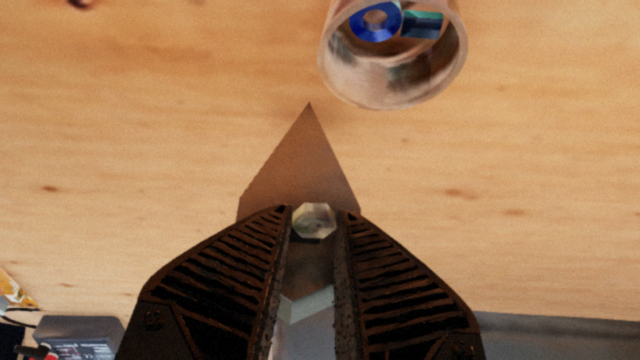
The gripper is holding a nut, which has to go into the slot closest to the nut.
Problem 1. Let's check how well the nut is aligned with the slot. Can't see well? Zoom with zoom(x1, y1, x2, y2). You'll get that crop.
zoom(220, 170, 360, 310)
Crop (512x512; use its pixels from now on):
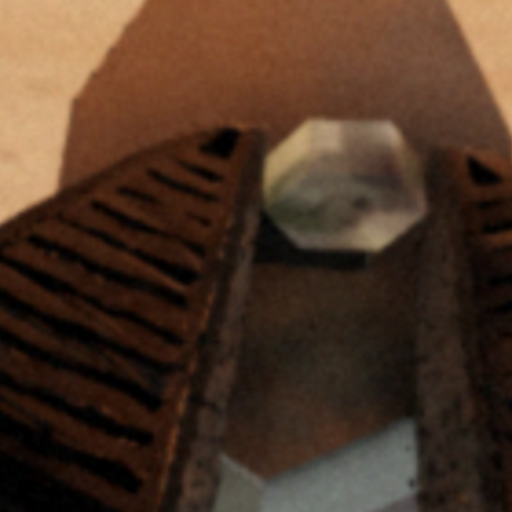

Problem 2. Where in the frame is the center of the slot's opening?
(285, 229)

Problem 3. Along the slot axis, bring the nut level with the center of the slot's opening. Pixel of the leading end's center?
(334, 256)

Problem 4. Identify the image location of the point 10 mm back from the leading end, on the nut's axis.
(349, 156)

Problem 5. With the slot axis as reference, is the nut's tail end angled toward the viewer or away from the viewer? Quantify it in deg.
2° away

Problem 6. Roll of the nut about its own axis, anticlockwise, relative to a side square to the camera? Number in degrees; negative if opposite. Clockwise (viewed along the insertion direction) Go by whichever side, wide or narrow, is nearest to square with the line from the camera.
9

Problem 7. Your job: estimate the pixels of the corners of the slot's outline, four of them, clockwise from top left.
(203, 188), (373, 202), (369, 272), (195, 257)

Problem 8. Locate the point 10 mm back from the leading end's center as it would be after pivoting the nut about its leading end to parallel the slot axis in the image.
(348, 159)

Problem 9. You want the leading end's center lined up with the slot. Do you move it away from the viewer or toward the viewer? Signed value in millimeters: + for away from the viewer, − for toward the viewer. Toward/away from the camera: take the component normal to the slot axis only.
2.0

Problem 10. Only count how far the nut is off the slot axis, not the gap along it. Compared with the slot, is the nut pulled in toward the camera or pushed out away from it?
Pulled in

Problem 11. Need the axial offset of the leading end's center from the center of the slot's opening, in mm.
5.6

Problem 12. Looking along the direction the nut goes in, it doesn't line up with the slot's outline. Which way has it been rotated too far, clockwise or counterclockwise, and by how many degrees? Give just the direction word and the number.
counterclockwise 5

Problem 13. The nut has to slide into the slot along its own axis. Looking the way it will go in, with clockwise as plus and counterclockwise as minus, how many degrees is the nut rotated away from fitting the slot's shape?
-5°

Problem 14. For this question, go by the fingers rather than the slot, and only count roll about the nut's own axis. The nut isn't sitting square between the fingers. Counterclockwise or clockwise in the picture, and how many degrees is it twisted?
Counterclockwise, 6°

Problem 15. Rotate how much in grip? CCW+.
-6°

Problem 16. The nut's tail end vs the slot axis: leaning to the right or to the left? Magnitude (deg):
0°
